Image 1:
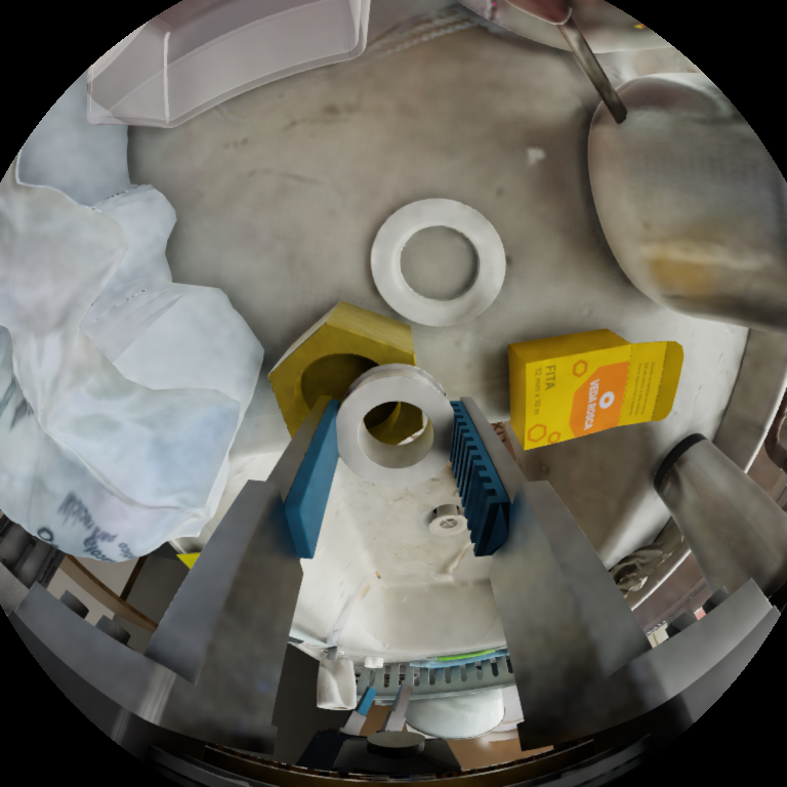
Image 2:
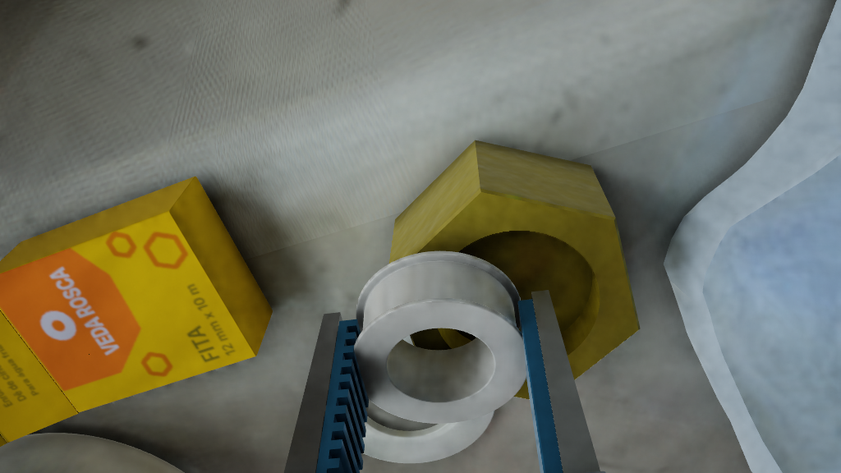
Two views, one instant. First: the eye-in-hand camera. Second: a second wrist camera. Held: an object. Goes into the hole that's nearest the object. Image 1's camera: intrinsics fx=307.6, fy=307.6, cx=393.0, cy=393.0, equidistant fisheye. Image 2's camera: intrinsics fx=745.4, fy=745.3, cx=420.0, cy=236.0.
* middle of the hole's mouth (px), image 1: (346, 403)
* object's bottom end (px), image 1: (395, 416)
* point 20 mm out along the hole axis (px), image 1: (337, 439)
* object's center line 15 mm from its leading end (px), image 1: (395, 436)
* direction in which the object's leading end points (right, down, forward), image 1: [0.00, -0.33, 0.95]
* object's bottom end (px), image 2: (438, 314)
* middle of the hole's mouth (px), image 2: (515, 305)
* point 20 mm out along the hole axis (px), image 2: (524, 358)
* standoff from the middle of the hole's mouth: 4.0 mm
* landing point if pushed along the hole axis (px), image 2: (439, 305)
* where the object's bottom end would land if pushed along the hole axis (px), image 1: (395, 409)
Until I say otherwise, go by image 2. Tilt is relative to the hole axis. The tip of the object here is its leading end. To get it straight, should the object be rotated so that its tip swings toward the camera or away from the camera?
Away from the camera
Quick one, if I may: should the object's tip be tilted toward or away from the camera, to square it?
Away
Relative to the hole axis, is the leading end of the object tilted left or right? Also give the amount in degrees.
left, 0.6°
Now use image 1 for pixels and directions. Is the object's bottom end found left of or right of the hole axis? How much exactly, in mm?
right, 17.3 mm
